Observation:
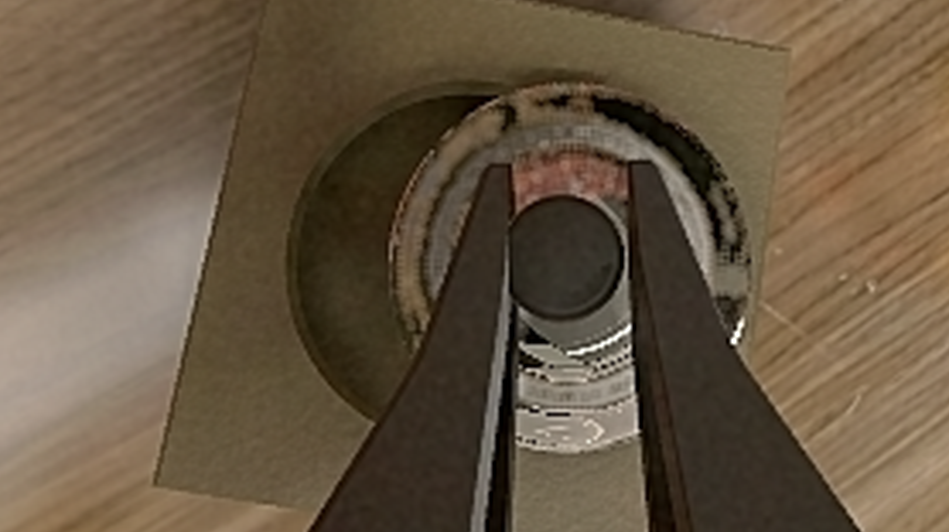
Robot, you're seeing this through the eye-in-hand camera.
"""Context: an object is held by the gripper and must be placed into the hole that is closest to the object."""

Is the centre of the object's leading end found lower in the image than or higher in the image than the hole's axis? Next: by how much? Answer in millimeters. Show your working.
Leading end at (570, 262), hole at (468, 257)
Gap along the axis ≈ 8.7 mm
Pushed straight in, it lands at (566, 262)
Its miss has a component of 4.9 px toward the bottom of the picture
Scale that way ≈ 4.67 px/mm
Offset = 4.9 / 4.67 = 1.0 mm
Answer: lower, 1.0 mm
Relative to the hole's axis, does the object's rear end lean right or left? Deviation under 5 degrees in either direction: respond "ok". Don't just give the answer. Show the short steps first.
Leading end at (570, 262)
50 mm back along its center line: (567, 262)
If it were straight, that would be at (600, 257)
The difference has a component of 33.1 px left
At about 5.8 px/mm, that's 33.1 / 5.8 = 5.7 mm
Its rear end leans asin(5.7 / 50) = 7° that way, so its leading end points right
Answer: left
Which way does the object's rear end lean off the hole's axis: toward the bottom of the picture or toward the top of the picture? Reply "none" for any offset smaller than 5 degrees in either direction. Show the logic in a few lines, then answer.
Leading end at (570, 262)
50 mm back along its center line: (567, 262)
If it were straight, that would be at (600, 257)
The difference has a component of 4.4 px toward the bottom of the picture
At about 5.94 px/mm, that's 4.4 / 5.94 = 0.7 mm
Its rear end leans asin(0.7 / 50) = 1° that way, so its leading end points toward the top of the picture
Answer: none
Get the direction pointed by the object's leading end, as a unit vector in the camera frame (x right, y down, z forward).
[0.01, 0.19, 0.98]
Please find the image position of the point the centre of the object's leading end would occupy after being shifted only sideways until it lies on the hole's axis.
(469, 256)
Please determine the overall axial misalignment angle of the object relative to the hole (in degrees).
7 degrees
